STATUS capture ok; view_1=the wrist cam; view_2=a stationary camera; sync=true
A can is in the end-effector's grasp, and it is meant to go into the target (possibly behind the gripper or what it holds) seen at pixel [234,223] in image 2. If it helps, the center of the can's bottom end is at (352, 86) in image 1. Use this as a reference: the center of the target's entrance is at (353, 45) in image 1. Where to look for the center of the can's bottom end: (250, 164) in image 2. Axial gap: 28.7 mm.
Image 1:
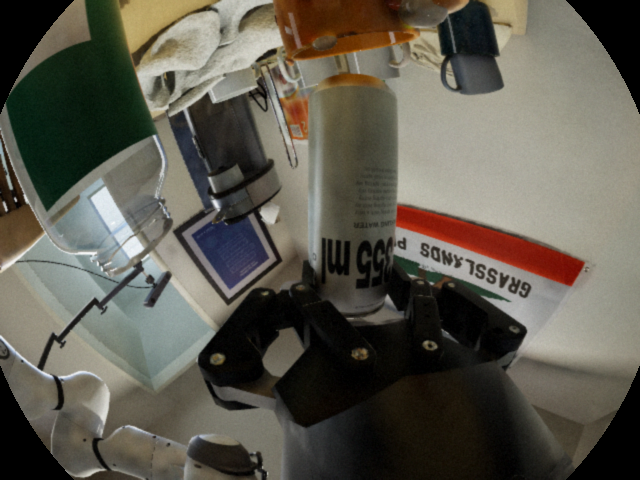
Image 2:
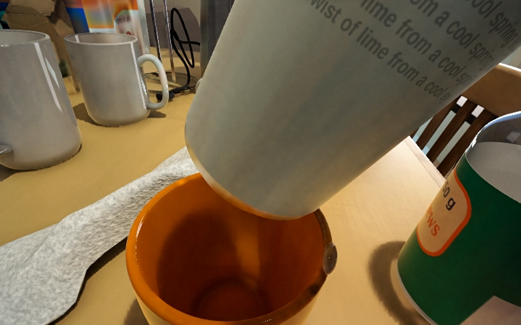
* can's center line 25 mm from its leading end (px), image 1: (353, 121)
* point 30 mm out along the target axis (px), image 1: (364, 86)
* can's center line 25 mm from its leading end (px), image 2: (285, 117)
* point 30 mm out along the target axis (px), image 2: (235, 168)
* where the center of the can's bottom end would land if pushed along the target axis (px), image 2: (247, 214)
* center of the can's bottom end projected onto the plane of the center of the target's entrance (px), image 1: (342, 47)

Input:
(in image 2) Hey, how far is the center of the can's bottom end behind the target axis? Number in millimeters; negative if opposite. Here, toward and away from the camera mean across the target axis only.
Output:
5

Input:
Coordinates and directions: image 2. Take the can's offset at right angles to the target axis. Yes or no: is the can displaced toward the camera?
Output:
No

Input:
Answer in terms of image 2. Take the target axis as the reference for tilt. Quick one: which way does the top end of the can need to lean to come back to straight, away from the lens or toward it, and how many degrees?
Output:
Away from the lens, 10°

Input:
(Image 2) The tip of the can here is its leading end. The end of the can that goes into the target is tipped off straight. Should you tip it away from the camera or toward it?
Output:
toward

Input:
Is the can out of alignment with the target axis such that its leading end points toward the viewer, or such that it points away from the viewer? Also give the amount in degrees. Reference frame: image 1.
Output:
25° away

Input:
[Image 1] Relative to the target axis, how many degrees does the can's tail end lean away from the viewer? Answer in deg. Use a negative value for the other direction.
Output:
-25
